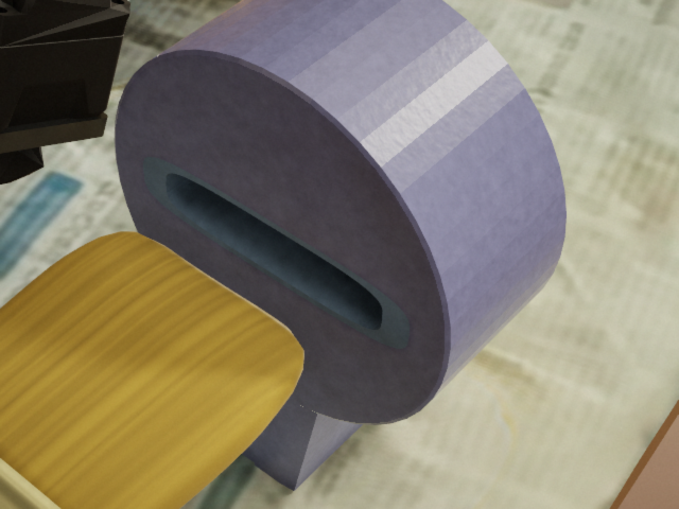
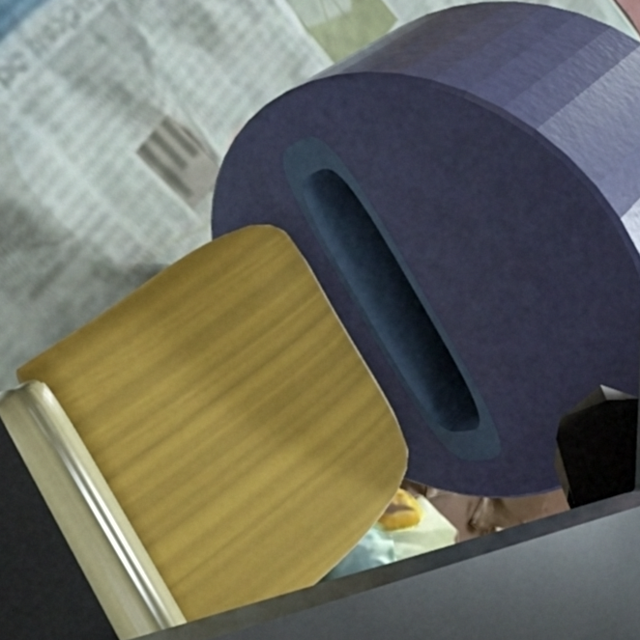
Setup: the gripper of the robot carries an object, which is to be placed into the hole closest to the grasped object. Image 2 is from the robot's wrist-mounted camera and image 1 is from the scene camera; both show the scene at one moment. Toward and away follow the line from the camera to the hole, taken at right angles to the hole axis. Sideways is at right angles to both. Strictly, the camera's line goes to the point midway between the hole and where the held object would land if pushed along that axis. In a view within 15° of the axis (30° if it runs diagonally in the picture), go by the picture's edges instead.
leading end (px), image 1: (224, 286)
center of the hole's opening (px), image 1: (269, 249)
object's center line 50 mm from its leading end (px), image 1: (41, 439)
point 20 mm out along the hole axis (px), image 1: (205, 301)
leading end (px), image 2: (348, 338)
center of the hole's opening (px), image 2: (389, 303)
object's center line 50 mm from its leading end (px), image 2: (154, 482)
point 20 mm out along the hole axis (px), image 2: (332, 353)
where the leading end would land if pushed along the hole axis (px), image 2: (389, 303)
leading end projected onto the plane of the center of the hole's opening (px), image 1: (269, 249)
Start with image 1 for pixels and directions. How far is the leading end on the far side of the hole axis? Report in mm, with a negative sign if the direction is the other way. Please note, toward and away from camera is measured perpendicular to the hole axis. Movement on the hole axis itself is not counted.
0.2
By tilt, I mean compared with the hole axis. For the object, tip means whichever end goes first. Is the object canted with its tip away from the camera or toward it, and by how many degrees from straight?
Tip toward the camera, 4.8°
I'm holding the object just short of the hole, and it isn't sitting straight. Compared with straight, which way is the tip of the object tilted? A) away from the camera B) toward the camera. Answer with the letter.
B
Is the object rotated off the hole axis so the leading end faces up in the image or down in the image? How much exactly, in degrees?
up, 0.8°
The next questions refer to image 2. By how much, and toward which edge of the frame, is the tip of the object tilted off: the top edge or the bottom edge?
3.2° toward the bottom edge
